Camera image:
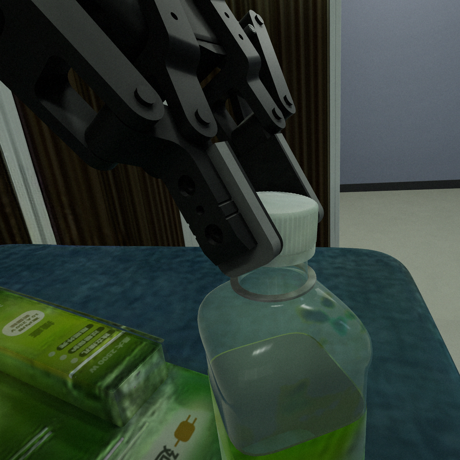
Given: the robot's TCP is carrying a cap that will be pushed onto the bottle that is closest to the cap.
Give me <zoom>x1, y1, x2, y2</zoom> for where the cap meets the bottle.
<zoom>230, 180, 380, 330</zoom>
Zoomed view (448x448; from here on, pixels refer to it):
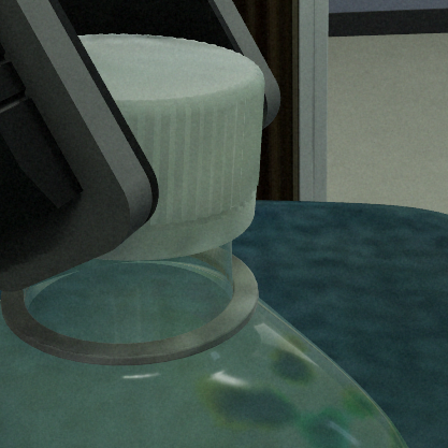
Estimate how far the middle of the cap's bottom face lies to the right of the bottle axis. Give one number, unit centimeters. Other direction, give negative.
-0.02
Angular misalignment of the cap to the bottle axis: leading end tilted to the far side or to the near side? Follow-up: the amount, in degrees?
1° to the near side
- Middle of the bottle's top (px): [126, 286]
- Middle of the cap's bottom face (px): [119, 203]
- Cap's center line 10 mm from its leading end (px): [121, 125]
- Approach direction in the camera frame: [0.10, 0.93, 0.35]
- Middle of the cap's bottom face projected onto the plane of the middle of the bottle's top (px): [125, 287]
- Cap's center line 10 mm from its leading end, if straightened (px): [113, 125]
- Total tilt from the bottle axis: 5°
